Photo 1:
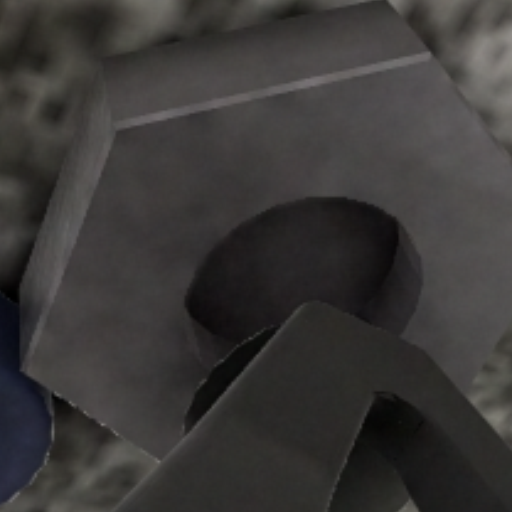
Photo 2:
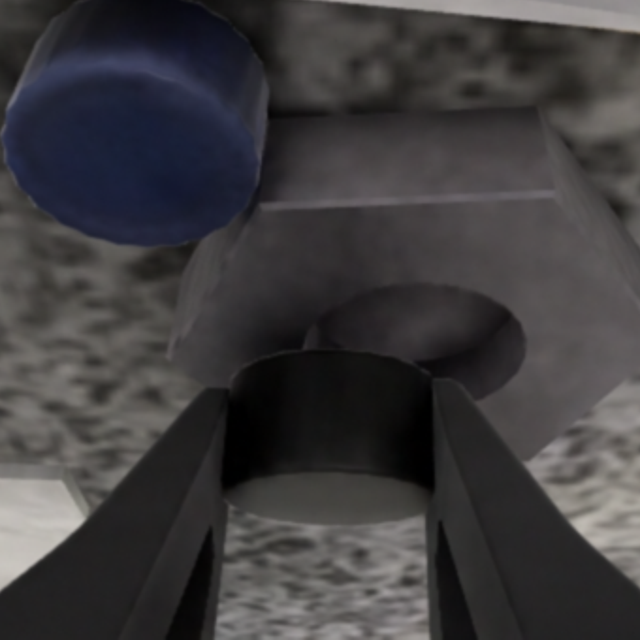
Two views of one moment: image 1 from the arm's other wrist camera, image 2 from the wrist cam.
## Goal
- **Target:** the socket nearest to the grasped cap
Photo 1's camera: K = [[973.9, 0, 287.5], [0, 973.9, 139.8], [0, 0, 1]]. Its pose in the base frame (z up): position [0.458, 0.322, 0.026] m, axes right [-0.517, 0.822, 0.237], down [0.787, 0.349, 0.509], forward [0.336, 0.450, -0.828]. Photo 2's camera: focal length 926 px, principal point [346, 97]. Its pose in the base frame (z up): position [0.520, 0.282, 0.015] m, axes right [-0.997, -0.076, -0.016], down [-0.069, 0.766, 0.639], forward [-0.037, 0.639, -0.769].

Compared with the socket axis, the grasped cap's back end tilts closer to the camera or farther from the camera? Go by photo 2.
Farther

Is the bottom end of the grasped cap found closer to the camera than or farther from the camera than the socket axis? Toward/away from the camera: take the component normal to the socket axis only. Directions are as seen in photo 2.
Farther

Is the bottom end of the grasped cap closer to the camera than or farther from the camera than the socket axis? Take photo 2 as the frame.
Farther

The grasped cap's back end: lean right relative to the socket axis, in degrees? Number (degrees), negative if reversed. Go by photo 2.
-0.7
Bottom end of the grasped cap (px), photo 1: [285, 392]
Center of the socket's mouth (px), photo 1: [306, 301]
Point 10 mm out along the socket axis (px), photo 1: [331, 367]
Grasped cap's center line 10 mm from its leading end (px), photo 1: [327, 466]
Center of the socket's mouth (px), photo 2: [414, 353]
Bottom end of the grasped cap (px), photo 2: [333, 385]
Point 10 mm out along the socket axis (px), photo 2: [417, 428]
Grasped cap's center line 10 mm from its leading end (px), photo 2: [331, 473]
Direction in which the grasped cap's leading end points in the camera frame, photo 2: [0.02, -0.80, 0.60]
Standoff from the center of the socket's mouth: 3.6 mm
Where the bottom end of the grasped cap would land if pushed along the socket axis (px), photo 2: [334, 359]
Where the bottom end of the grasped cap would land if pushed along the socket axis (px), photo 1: [278, 369]
